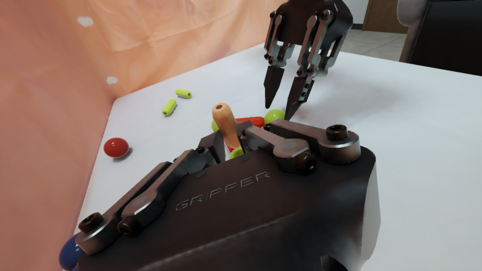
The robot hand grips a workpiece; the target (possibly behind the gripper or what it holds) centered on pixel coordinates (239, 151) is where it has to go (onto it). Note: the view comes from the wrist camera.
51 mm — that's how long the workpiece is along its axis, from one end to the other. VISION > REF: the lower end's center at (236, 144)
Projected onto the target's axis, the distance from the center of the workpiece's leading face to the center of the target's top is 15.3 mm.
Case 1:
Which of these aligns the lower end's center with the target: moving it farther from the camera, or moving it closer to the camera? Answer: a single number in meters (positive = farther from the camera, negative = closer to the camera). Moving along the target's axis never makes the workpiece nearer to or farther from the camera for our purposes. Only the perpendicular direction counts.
0.003
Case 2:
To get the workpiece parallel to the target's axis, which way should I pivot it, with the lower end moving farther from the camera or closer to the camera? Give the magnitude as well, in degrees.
1° closer
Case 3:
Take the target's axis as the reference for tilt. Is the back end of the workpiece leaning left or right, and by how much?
Left, 5°
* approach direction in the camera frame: [0.20, 0.72, 0.66]
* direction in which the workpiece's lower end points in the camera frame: [0.29, 0.67, 0.68]
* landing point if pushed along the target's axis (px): (239, 153)
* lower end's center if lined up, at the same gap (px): (236, 142)
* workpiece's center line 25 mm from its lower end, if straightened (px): (231, 126)
